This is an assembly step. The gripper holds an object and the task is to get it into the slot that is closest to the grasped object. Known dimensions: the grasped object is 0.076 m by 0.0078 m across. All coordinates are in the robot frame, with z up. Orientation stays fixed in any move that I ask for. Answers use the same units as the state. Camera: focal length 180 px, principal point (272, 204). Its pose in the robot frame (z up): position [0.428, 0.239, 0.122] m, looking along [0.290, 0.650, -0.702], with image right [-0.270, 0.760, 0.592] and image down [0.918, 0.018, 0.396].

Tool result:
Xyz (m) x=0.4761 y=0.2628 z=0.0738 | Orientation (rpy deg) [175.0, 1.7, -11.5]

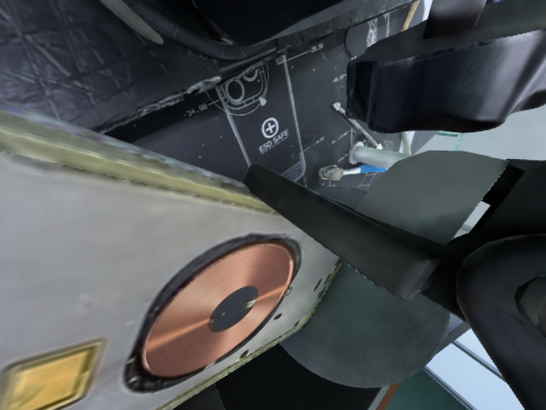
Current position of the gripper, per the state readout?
x=0.4761 y=0.2628 z=0.0738

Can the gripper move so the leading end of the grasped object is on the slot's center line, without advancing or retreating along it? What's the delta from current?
x=0.0013 y=-0.0008 z=-0.0013
